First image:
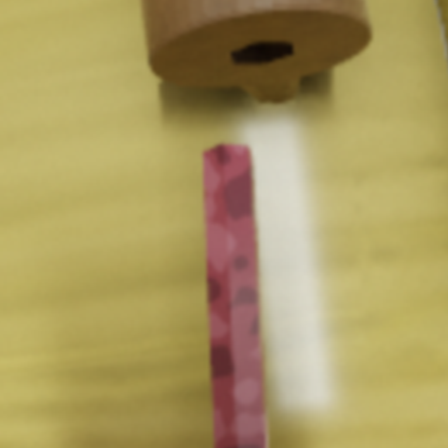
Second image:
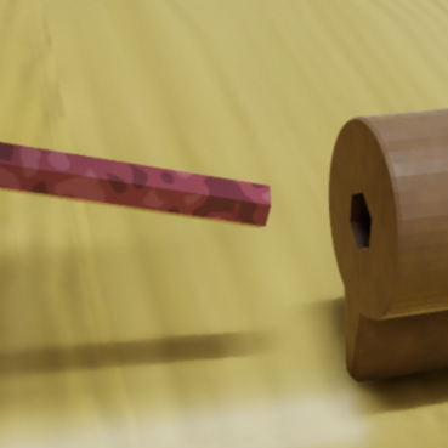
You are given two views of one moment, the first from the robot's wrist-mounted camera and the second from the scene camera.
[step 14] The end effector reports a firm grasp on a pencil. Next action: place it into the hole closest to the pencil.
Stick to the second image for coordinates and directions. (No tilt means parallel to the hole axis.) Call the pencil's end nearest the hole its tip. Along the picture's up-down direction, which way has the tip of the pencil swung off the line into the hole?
Downward
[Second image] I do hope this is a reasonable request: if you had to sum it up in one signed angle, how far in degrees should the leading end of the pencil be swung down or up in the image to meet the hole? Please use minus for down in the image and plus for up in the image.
+14°
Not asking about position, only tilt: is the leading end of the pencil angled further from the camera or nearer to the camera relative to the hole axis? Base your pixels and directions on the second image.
Further
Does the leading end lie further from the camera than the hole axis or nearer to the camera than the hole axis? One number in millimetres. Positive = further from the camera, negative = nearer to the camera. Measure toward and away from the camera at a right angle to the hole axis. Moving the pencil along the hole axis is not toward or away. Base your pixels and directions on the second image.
+5
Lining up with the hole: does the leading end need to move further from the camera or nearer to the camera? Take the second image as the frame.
Nearer
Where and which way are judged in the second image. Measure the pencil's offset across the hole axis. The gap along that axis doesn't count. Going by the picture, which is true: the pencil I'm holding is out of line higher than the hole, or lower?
higher
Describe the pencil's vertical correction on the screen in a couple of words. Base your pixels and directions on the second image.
Move it down
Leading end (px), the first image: (228, 154)
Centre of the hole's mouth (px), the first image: (261, 53)
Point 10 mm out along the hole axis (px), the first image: (272, 121)
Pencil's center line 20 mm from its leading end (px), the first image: (235, 298)
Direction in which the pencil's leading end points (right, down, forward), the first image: [-0.05, -0.99, 0.09]
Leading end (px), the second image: (264, 207)
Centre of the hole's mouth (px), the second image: (360, 221)
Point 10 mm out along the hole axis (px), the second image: (299, 228)
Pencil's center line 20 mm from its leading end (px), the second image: (138, 187)
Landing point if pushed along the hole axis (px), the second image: (346, 197)
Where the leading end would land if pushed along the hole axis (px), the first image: (214, 59)
